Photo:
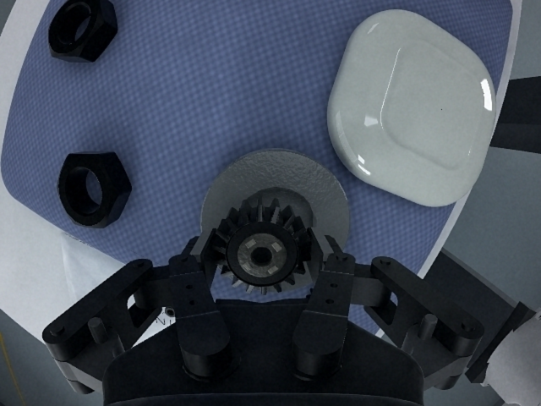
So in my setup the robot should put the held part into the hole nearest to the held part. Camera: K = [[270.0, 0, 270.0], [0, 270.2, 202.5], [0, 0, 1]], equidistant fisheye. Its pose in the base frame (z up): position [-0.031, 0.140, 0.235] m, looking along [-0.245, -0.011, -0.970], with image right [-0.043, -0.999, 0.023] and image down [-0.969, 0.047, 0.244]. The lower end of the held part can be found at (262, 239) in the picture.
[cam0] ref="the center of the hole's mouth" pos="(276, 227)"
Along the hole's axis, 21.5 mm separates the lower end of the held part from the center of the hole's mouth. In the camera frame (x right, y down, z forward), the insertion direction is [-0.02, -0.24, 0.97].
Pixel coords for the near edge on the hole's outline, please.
(274, 186)

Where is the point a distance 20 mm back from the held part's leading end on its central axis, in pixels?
(262, 254)

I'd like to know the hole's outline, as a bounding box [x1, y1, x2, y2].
[235, 186, 316, 264]

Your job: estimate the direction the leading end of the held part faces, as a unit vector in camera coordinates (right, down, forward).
[-0.03, -0.25, 0.97]

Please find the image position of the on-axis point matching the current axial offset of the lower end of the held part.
(277, 239)

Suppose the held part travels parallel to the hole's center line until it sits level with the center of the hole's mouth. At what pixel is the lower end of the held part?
(262, 227)

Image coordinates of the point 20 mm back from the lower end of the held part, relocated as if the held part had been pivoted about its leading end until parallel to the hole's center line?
(261, 254)

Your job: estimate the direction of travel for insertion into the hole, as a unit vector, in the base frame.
[0.00, 0.00, -1.00]

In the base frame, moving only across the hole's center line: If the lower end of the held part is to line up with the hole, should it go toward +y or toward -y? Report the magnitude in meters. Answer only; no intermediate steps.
-y, 0.0092 m

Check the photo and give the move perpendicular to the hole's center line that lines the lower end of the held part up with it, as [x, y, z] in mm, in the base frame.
[-0.6, -9.2, 0.0]

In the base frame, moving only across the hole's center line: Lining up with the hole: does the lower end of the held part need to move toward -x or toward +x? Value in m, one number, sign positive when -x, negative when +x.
0.0006

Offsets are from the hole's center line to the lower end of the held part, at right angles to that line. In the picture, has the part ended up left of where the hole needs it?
Yes
